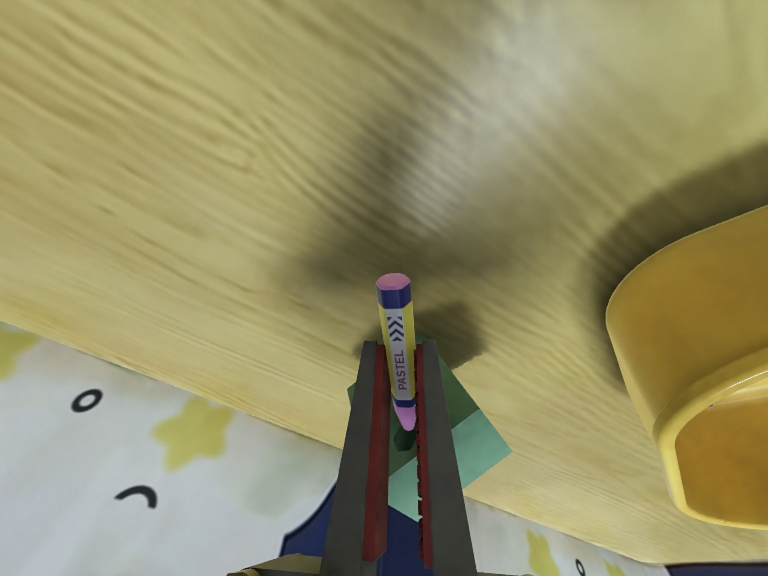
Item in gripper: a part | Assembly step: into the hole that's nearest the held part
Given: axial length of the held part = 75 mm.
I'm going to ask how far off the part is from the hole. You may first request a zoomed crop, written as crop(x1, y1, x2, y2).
crop(330, 340, 460, 470)
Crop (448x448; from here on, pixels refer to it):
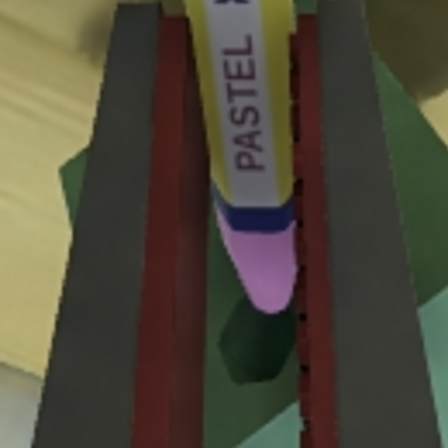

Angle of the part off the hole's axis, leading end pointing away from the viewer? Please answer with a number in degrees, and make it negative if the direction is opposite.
14

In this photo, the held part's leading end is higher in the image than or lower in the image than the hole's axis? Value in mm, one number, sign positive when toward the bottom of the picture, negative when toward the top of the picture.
-4.9

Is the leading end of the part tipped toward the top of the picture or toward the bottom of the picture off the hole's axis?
Down

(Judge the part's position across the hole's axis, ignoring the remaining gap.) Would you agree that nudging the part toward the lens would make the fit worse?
Yes

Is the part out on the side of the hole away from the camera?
No

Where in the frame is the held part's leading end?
(270, 296)

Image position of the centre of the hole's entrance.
(257, 336)

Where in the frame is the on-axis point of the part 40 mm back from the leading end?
(246, 69)

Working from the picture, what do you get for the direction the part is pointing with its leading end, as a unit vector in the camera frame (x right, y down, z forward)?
[0.11, 0.88, 0.47]

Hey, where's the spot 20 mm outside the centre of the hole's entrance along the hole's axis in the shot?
(175, 266)

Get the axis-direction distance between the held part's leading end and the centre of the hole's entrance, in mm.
3.3 mm

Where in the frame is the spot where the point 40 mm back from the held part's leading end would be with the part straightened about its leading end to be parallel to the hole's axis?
(92, 134)

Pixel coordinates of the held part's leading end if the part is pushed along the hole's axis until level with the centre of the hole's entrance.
(283, 307)

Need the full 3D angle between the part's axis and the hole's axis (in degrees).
27 degrees
